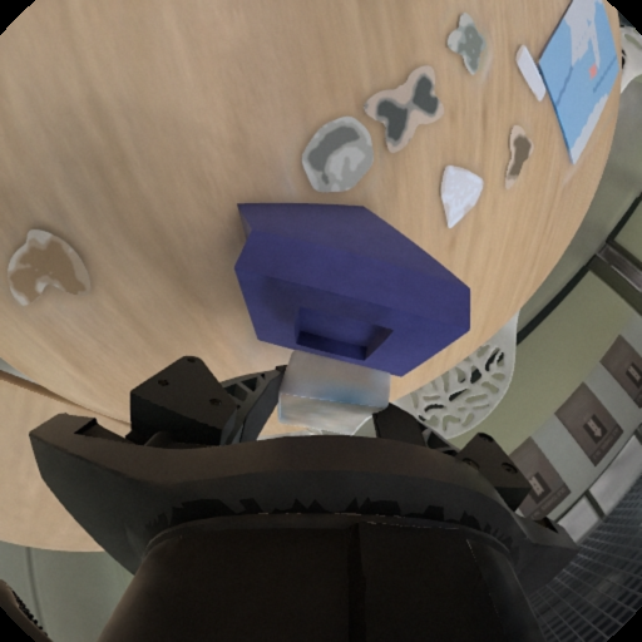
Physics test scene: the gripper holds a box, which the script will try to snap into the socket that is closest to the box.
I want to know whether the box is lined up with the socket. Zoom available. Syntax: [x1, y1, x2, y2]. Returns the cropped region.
[210, 240, 440, 470]
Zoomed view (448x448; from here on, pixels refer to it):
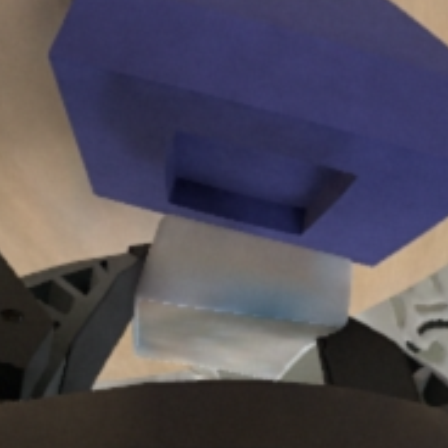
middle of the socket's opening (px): (246, 191)
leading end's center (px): (237, 282)
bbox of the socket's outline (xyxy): [164, 124, 359, 238]
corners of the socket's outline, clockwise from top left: (164, 124), (359, 175), (304, 238), (165, 202)
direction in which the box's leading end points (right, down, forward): [0.22, -0.77, 0.60]
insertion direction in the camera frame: [0.24, -0.89, 0.40]
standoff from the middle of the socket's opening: 29.7 mm
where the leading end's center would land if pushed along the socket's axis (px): (259, 191)
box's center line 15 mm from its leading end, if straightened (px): (225, 330)
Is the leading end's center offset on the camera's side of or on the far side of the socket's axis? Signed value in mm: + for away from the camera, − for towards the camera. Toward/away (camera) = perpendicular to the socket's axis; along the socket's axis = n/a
-2.6
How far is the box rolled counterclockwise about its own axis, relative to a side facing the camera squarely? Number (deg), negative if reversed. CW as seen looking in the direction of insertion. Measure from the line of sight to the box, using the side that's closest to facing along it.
-5
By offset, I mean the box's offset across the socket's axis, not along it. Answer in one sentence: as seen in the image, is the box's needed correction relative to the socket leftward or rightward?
Its needed correction is leftward.
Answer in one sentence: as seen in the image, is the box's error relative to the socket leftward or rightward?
Its error is rightward.
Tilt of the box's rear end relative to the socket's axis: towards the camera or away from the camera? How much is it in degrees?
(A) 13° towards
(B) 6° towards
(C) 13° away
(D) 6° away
A
